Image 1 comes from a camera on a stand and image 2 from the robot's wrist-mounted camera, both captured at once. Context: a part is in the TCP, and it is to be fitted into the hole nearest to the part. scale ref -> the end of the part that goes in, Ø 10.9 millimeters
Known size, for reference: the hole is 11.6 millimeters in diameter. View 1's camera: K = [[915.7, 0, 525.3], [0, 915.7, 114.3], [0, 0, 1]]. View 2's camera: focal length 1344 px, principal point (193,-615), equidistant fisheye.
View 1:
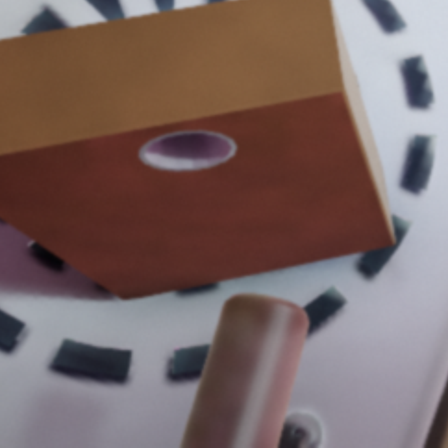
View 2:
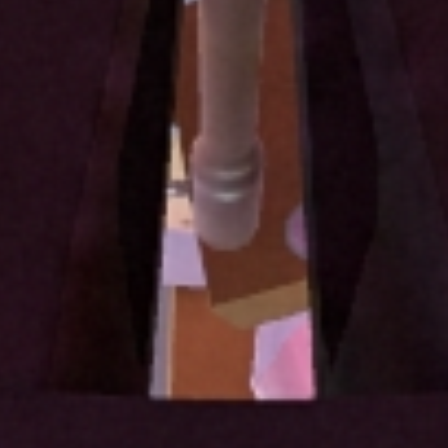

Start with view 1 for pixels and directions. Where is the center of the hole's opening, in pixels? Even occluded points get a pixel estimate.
(188,151)
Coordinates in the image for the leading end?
(268,306)
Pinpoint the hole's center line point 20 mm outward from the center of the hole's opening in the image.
(198,284)
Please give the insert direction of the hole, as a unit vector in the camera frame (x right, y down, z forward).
[-0.22, -0.88, 0.41]
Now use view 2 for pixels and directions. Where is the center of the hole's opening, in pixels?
(319,228)
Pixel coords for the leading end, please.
(225,223)
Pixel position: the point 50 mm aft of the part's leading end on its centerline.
(229,113)
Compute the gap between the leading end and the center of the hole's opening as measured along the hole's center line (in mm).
26.4 mm
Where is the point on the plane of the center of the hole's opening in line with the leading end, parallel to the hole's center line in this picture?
(275,264)
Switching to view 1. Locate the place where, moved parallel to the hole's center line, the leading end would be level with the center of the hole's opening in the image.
(249,125)
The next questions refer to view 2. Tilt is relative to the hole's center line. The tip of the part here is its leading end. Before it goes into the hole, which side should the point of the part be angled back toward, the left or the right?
It should be angled back toward the right.
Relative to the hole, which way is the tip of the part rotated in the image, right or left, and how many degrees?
Left, 21 degrees
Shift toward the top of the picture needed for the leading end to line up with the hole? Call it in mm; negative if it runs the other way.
+6.2
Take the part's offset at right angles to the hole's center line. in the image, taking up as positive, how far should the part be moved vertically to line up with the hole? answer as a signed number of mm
+6.2 mm
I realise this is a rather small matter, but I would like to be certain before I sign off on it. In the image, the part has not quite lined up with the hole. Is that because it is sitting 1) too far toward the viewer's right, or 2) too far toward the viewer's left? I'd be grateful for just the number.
2
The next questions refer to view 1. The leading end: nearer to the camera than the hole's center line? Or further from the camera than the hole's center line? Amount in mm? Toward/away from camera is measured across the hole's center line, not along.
Nearer, 6.7 mm
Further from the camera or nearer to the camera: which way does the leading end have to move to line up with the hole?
Further
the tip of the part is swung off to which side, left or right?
right
